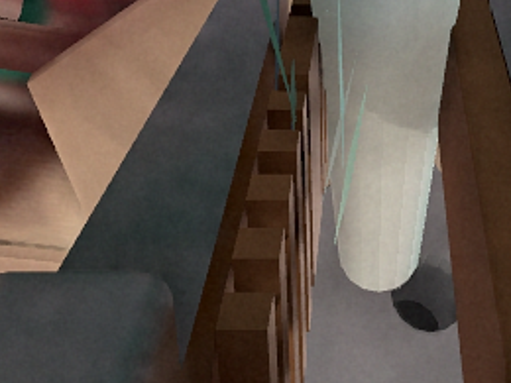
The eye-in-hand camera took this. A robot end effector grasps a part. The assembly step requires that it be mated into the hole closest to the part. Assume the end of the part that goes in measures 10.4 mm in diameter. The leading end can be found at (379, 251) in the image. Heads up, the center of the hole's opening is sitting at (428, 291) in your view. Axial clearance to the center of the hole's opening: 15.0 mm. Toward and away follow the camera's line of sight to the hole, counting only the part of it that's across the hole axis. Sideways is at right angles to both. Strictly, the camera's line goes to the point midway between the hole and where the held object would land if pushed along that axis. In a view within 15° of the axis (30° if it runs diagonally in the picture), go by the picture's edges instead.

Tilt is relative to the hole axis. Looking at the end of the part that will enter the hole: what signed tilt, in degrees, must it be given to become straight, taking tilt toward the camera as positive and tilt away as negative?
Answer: 7°
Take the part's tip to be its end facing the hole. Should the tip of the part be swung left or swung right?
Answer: It should be swung left.
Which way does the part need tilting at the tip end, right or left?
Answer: Left
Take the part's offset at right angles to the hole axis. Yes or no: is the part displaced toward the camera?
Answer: Yes
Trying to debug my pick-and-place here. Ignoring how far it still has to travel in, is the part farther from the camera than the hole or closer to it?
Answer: Closer
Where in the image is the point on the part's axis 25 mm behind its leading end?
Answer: (380, 185)
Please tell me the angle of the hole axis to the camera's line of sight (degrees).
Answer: 20
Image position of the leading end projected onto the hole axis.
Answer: (447, 255)
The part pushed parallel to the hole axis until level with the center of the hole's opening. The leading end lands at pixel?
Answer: (366, 289)
